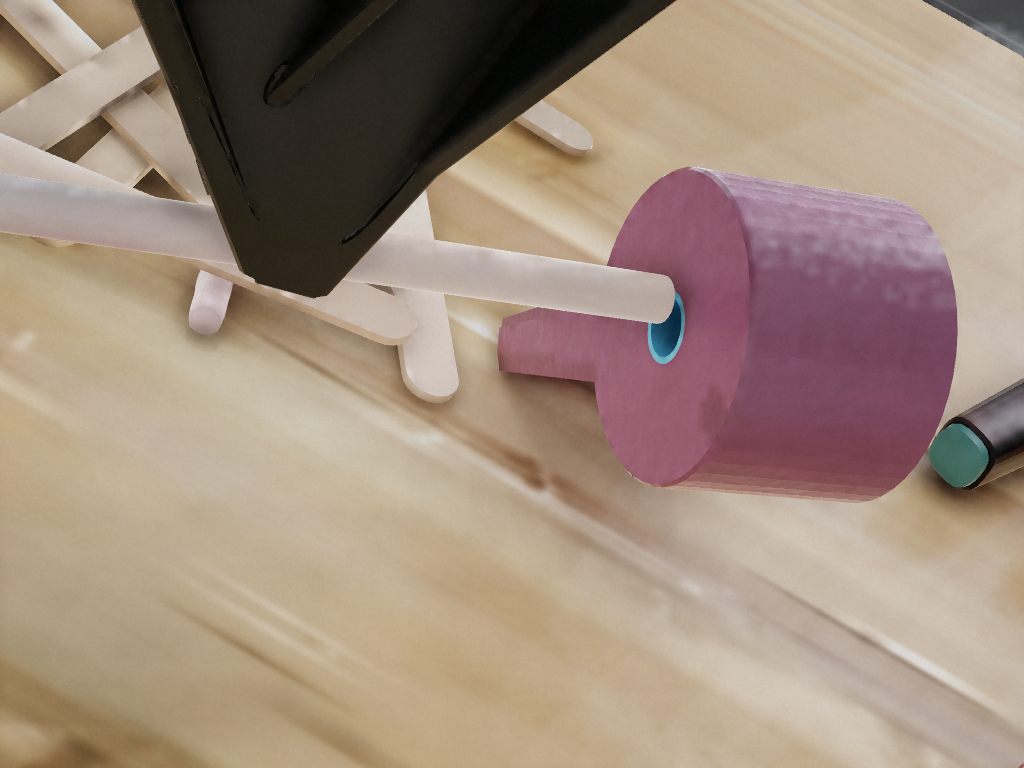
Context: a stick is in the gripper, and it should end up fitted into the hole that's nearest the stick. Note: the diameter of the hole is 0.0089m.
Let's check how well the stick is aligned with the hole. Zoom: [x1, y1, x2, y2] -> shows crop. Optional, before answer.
[360, 120, 730, 490]
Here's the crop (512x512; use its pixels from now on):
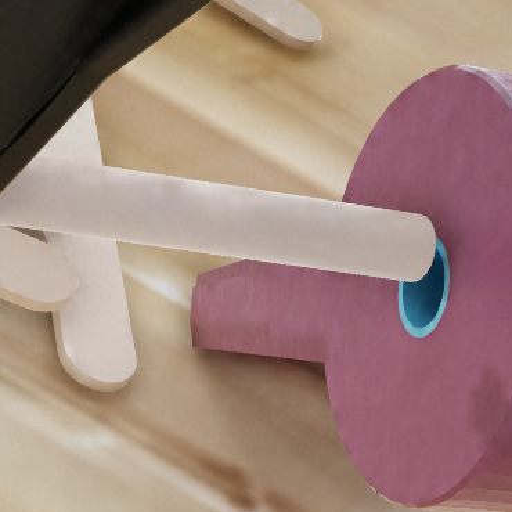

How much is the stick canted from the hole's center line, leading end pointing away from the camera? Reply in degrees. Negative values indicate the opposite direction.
2

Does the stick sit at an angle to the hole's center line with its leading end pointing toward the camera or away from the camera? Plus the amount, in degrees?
2° away

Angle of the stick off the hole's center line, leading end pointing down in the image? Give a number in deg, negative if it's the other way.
1

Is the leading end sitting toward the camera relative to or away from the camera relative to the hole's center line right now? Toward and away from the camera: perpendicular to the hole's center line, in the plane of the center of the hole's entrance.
toward

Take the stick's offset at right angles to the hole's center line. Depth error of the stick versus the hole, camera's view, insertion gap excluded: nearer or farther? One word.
nearer

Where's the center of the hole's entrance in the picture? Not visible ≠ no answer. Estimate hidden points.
(423, 285)

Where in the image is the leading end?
(419, 248)

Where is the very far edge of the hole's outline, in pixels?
(403, 283)

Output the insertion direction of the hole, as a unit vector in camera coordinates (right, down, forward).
[0.91, 0.09, 0.41]

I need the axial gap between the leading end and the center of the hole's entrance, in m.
0.0029

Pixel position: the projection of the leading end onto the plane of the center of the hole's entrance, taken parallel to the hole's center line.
(443, 251)
